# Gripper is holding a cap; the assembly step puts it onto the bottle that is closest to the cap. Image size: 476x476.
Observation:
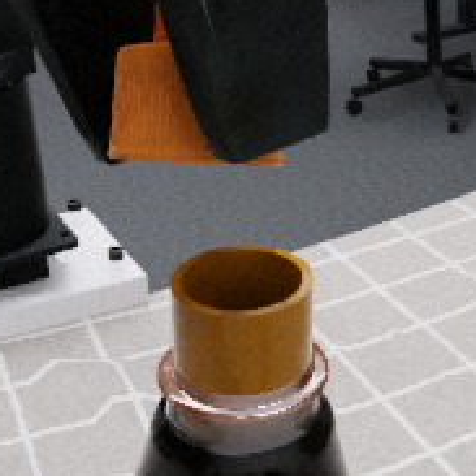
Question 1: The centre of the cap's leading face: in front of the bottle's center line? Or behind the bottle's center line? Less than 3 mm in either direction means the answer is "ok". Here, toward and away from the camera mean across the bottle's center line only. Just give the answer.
Behind

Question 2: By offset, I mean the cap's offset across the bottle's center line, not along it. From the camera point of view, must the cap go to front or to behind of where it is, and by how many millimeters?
To front, 13.4 mm

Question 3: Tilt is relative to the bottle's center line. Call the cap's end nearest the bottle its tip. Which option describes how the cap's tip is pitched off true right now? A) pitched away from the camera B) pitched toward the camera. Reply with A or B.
B

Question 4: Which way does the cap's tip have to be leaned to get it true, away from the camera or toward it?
Away

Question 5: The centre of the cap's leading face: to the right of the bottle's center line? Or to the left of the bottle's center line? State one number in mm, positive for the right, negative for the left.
-7.2

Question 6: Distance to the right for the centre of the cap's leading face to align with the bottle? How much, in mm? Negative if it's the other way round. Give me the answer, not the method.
+7.2

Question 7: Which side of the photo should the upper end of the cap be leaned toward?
The left.
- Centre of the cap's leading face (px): (195, 161)
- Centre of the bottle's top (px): (241, 278)
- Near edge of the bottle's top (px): (244, 316)
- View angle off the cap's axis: 89°
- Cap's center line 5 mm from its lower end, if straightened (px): (193, 135)
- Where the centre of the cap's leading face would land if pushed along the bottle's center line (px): (200, 245)
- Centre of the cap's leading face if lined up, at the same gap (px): (238, 188)
